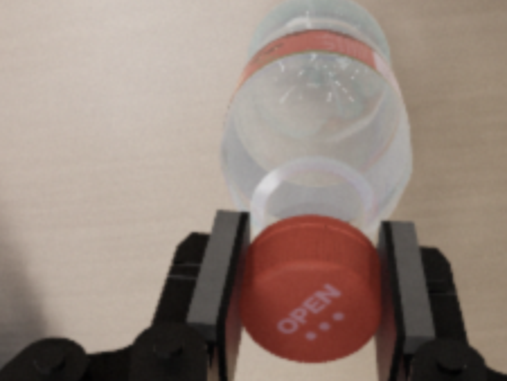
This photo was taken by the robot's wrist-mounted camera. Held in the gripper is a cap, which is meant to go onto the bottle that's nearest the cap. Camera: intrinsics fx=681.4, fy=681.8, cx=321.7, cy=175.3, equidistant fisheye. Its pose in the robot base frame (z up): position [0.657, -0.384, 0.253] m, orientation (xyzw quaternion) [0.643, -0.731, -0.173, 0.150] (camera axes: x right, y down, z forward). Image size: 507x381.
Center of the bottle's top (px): [314, 217]
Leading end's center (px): [312, 269]
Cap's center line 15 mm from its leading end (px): [309, 318]
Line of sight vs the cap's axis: 40°
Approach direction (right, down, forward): [0.00, -0.45, 0.90]
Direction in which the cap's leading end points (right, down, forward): [0.02, -0.53, 0.85]
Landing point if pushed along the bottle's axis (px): [314, 210]
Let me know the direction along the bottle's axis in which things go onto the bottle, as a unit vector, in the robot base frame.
[0.00, 0.00, -1.00]
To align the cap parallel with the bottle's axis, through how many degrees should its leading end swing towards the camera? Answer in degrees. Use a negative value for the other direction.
-6
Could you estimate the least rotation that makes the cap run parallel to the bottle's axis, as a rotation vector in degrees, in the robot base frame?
[2, 6, 0]
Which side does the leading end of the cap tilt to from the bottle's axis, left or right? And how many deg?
Right, 1°
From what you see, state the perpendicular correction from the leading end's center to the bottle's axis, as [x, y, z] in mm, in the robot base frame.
[-1.9, 0.2, 0.0]
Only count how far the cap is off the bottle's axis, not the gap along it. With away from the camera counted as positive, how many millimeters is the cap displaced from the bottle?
-1.9 mm
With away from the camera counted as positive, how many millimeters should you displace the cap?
1.9 mm
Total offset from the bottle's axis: 1.9 mm
